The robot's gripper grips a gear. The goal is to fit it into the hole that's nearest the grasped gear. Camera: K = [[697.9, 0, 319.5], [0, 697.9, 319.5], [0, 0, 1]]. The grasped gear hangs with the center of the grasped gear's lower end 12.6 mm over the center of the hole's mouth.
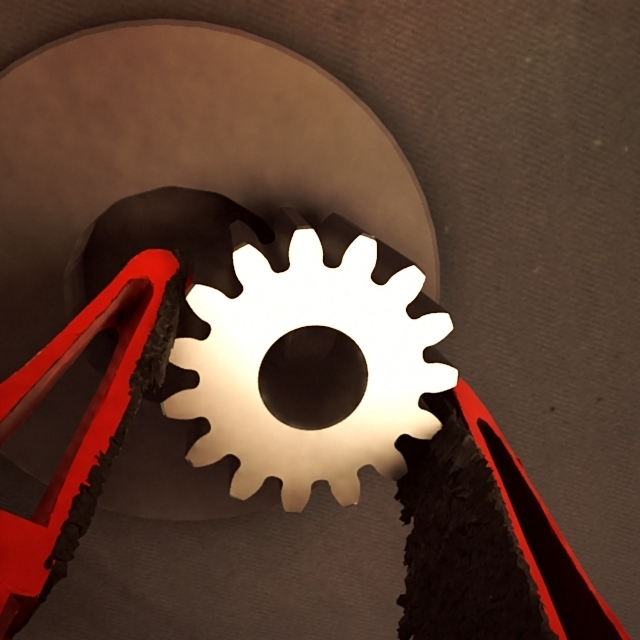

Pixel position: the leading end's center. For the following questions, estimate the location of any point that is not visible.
(293,329)
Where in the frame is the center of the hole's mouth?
(182,303)
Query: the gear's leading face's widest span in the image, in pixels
243 px
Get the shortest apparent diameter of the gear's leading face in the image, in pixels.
232 px
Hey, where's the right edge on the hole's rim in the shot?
(298,314)
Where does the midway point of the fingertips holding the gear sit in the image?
(314,334)
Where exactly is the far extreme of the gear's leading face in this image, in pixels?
(281,442)
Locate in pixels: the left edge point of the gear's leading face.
(169,319)
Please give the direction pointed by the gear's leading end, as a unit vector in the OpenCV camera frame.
[-0.14, -0.26, 0.96]
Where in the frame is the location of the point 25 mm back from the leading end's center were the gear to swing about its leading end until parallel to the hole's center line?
(301,393)
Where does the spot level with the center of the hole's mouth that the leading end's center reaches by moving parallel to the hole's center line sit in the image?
(291,305)
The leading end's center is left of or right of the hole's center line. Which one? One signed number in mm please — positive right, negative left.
20
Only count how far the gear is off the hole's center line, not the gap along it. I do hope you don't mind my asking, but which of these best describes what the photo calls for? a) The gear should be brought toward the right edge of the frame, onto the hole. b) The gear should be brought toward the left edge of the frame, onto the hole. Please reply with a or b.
b
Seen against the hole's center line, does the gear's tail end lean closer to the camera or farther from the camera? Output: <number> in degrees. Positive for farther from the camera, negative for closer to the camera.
-5.8
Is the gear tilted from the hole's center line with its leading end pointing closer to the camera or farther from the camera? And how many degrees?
Farther, 5.8°
